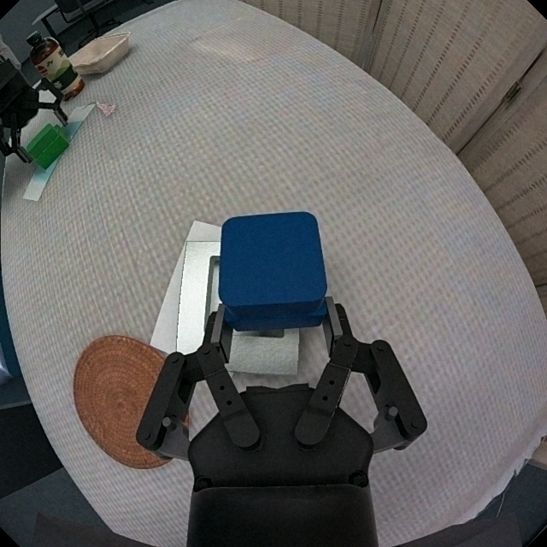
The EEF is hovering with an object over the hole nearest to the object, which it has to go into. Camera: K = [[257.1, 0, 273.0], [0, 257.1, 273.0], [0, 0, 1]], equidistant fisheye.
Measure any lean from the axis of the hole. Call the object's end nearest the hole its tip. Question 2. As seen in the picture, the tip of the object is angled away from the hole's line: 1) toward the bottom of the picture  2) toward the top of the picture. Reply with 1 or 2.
1

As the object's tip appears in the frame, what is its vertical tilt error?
Tip tilted down

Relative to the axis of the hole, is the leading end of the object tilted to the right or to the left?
Right

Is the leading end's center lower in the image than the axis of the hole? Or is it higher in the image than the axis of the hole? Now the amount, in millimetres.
Higher, 3 mm

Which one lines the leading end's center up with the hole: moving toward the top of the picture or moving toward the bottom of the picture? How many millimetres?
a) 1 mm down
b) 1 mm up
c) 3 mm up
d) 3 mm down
d

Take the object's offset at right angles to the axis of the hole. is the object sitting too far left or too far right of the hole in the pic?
too far right

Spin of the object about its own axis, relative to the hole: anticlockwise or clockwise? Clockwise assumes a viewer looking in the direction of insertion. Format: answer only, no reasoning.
Anticlockwise

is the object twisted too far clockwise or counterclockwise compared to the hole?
counterclockwise
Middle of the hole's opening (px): (245, 295)
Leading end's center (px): (275, 288)
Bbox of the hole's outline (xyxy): [203, 255, 287, 338]
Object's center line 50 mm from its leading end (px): (270, 257)
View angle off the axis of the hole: 10 degrees
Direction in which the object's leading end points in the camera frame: [0.06, 0.42, 0.91]

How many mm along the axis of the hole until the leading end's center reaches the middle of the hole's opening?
Can't tell exactly when looking along the axis: roughly 7 to 30 mm. A side view would help.
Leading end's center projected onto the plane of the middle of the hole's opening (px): (275, 292)
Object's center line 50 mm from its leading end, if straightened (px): (274, 275)
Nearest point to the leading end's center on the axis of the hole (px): (242, 292)
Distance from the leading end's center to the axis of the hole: 26 mm
